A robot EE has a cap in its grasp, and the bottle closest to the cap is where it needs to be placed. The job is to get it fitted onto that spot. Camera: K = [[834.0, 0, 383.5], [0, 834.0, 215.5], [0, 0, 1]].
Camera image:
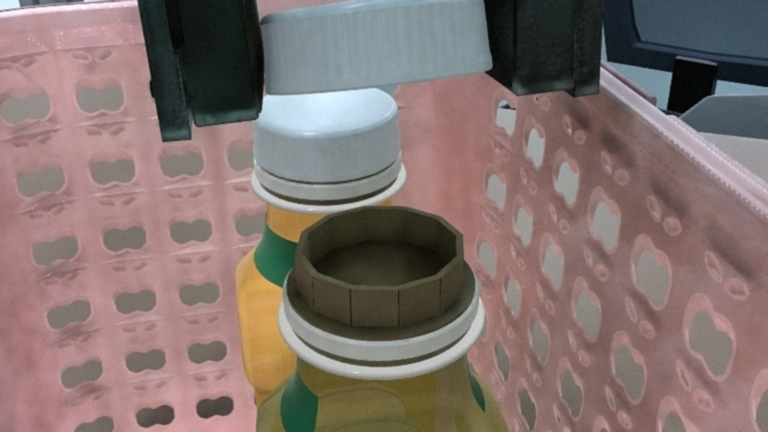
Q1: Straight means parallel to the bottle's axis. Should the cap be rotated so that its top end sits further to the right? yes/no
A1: yes
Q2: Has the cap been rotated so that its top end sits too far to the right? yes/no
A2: no
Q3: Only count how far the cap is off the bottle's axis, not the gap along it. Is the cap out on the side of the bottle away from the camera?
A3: No
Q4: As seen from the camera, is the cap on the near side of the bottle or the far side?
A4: near
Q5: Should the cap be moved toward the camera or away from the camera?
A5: away from the camera
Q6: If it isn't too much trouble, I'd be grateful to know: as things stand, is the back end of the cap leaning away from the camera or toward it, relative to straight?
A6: Away
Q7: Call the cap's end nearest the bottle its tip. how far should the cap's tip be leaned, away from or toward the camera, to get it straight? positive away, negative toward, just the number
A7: +17°
